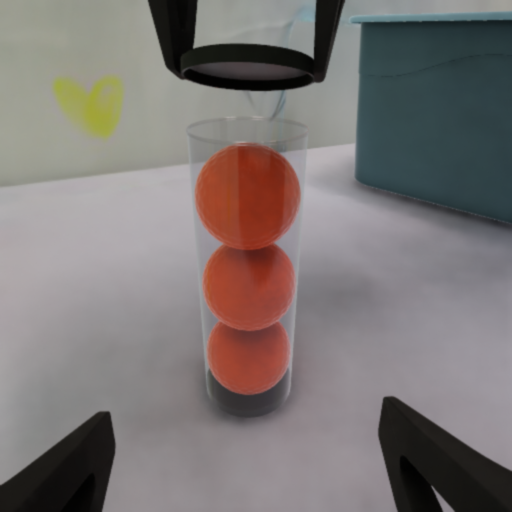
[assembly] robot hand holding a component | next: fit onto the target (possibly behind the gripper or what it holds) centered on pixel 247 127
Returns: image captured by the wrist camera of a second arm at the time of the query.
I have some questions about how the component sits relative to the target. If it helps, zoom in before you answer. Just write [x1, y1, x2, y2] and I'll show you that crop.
[160, 40, 360, 240]
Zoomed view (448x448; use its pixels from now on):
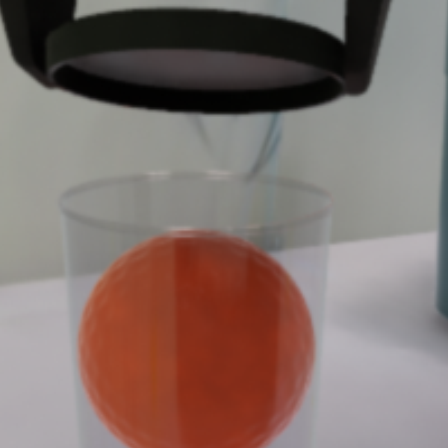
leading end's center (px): (198, 87)
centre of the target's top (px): (196, 195)
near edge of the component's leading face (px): (200, 50)
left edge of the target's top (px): (57, 195)
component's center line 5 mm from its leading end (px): (199, 52)
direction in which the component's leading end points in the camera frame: [-0.04, 0.97, 0.23]
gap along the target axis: 17 mm
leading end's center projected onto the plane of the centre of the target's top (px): (198, 196)
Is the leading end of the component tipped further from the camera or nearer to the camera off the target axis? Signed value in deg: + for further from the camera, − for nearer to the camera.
-16
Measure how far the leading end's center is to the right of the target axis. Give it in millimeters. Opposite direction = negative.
0
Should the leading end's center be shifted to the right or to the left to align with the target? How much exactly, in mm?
0 mm
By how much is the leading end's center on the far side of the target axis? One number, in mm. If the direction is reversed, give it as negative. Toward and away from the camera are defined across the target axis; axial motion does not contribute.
0
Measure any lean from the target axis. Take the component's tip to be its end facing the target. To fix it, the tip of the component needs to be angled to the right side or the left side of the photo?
It needs to be angled to the right side.
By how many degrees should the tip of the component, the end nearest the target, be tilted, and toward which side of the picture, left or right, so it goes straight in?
2° to the right
